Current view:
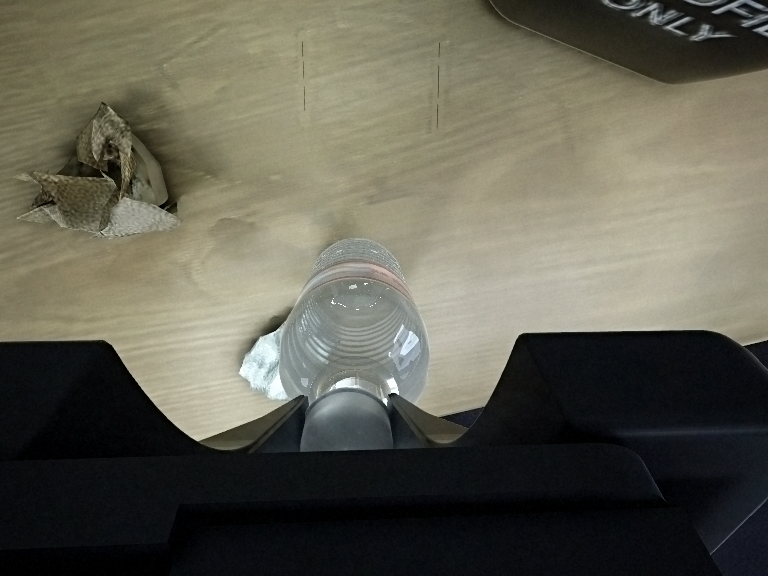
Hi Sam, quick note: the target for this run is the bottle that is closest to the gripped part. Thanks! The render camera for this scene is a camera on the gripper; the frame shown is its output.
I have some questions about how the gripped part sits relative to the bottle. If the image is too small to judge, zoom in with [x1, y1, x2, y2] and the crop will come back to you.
[280, 340, 440, 500]
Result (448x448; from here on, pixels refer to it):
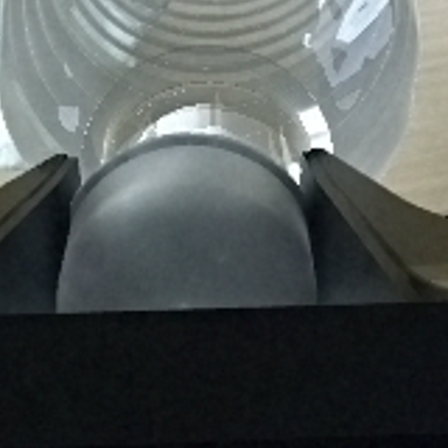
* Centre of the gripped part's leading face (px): (189, 256)
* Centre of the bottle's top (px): (206, 213)
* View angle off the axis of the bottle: 30°
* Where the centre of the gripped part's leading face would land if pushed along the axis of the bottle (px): (190, 233)
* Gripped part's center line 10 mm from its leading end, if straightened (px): (187, 310)
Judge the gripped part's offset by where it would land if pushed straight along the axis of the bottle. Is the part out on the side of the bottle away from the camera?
Yes
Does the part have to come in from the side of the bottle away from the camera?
Yes
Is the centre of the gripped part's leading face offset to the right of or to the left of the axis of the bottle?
Left
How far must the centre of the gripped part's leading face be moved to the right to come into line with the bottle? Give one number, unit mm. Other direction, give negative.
1.7
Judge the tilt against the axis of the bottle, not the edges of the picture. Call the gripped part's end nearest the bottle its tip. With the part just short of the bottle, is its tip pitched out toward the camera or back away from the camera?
Back away from the camera
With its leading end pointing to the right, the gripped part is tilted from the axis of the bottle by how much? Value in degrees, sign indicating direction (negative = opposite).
0
